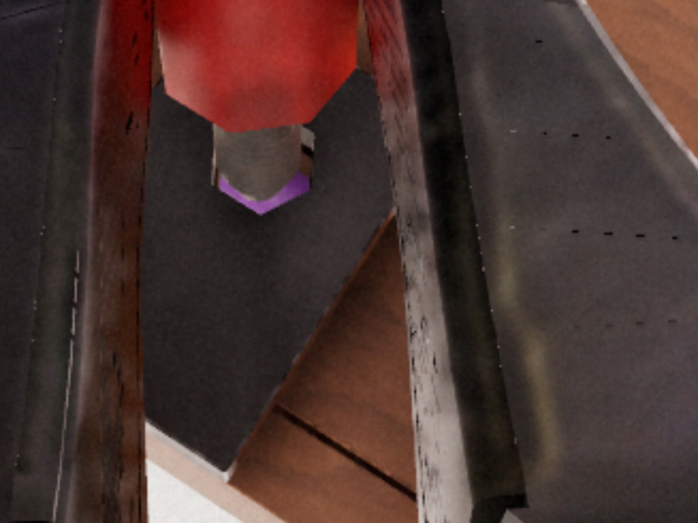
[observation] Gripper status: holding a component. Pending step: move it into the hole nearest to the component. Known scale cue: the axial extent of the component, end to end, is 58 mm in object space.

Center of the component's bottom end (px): x=258, y=183
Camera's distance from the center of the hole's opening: 17.7 cm
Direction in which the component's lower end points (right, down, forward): [-0.01, 0.62, 0.79]
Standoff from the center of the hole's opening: 2.0 mm
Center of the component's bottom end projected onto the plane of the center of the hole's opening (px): x=259, y=189

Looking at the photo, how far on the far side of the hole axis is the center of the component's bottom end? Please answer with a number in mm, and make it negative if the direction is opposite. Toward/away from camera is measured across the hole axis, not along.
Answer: -3.1

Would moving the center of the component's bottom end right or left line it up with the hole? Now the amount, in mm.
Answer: Right, 0.4 mm

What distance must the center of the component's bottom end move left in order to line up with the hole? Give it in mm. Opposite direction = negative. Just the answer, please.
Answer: -0.4

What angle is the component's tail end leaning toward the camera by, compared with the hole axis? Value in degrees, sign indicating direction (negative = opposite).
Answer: -13

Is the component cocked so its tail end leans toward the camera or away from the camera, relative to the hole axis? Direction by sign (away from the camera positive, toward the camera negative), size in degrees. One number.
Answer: 13
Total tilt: 13°
